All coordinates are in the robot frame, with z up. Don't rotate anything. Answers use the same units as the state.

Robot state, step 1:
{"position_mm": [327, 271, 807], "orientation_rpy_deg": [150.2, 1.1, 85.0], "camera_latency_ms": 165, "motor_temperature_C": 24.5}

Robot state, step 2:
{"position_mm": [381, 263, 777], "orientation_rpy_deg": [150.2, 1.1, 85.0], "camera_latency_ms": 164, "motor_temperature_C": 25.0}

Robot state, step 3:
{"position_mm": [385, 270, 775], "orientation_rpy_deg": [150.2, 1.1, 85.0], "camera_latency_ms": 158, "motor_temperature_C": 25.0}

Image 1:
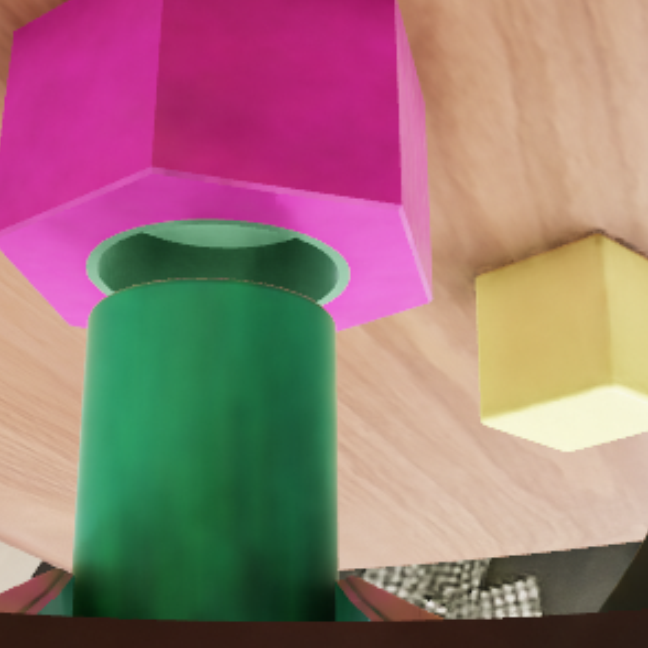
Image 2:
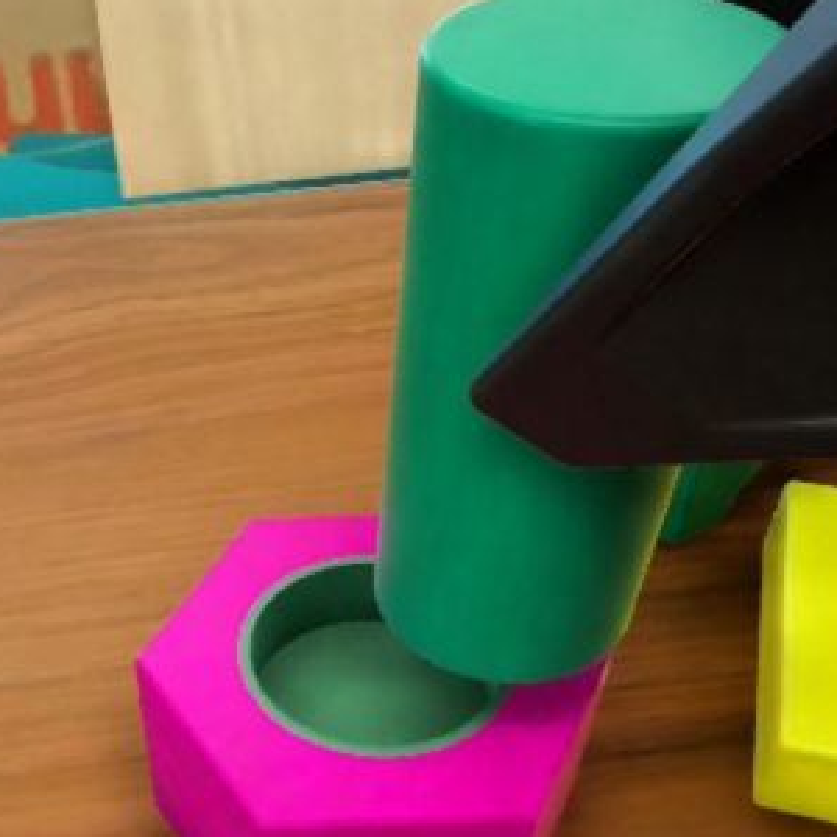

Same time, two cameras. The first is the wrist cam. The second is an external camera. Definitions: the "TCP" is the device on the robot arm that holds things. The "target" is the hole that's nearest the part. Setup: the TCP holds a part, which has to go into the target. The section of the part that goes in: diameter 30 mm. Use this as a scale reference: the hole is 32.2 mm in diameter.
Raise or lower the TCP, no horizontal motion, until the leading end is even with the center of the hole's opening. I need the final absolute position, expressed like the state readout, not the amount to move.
[385, 270, 763]
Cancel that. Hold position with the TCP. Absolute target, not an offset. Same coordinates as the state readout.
[385, 270, 775]
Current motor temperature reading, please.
25.0 C
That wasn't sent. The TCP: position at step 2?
[381, 263, 777]
